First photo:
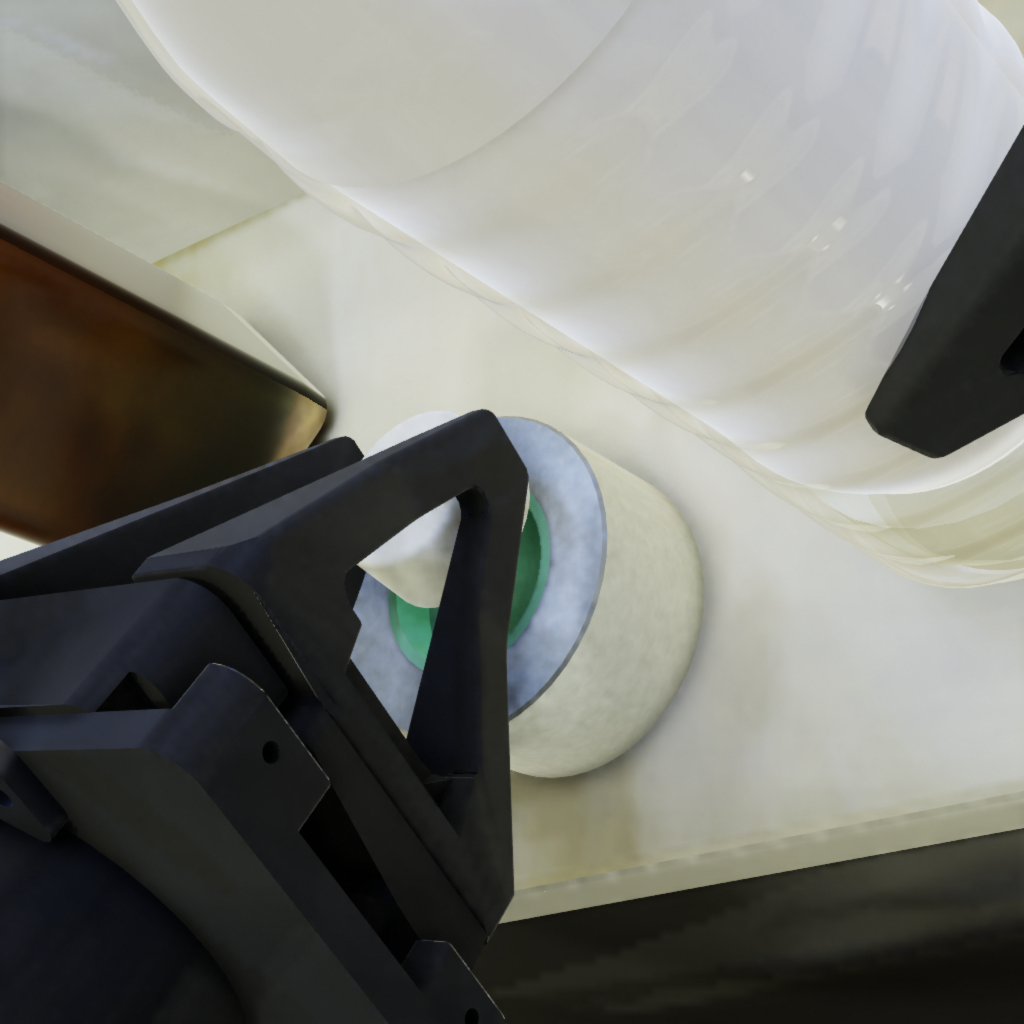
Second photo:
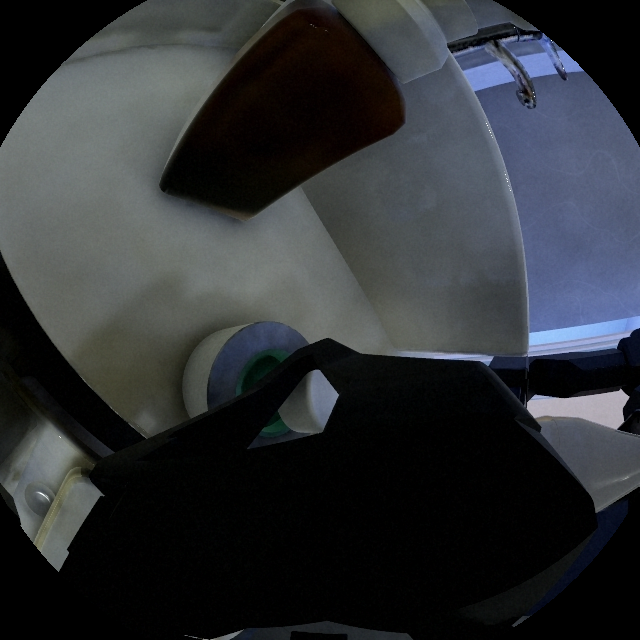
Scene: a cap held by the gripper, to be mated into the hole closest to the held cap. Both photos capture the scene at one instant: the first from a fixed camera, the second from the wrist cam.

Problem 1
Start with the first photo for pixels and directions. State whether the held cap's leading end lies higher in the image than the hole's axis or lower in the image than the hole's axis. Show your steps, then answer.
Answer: Leading end at x=458, y=528, hole at x=466, y=573
Gap along the axis ≈ 8.3 mm
Pushed straight in, it lands at x=489, y=543
Its miss has a component of 37.1 px up in the image
Scale that way ≈ 5.73 px/mm
Offset = 37.1 / 5.73 = 6.5 mm
Answer: Higher
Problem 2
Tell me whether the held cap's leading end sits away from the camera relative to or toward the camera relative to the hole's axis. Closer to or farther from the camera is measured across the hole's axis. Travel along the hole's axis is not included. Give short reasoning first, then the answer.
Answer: The first photo: leading end at x=458, y=528, hole at x=466, y=573
The second photo: leading end at x=301, y=394, hole at x=275, y=393
Let g be the gap along the axis, d the offset away from the first photo's camera, and s the offset downward in the first photo
s ≈ -6.5 mm
In the first photo it looks 4.4 mm out along the axis: 0.7 g + 0.71 d + 0.01 s = 4.4
In the second photo it looks 10.4 mm out along the axis: 0.62 g - 0.33 d - 0.71 s = 10.4
Solving: g = 8.3 mm, d = -1.9 mm
Answer: Toward
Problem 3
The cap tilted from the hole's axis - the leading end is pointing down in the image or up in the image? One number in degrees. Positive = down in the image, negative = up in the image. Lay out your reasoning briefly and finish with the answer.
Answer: Leading end at x=458, y=528
10 mm back along its center line: x=421, y=499
If it were straight, that would be at x=419, y=510
The difference has a component of 10.0 px up in the image
At about 6.0 px/mm, that's 10.0 / 6.0 = 1.7 mm
Its back end leans asin(1.7 / 10) = 10° that way, so its leading end points down in the image
Answer: 10
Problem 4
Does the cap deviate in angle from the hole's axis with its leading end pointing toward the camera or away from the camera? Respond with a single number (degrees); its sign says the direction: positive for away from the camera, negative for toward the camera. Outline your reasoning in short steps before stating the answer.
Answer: If it were straight, the cap would be seen about 46° from end-on
It's seen about 52° from end-on
Its back end leans 52 - 46 = 6° away from the camera, so its leading end points toward the camera
Answer: -6
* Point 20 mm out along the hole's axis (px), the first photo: x=389, y=538
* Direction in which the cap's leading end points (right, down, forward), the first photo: [0.60, 0.49, 0.63]
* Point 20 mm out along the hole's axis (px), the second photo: x=310, y=398
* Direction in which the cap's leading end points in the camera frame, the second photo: [-0.82, 0.23, 0.52]
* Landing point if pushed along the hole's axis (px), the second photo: x=287, y=393
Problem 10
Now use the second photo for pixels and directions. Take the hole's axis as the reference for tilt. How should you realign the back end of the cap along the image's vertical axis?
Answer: Tilt it down
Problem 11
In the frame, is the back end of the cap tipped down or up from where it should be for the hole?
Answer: up
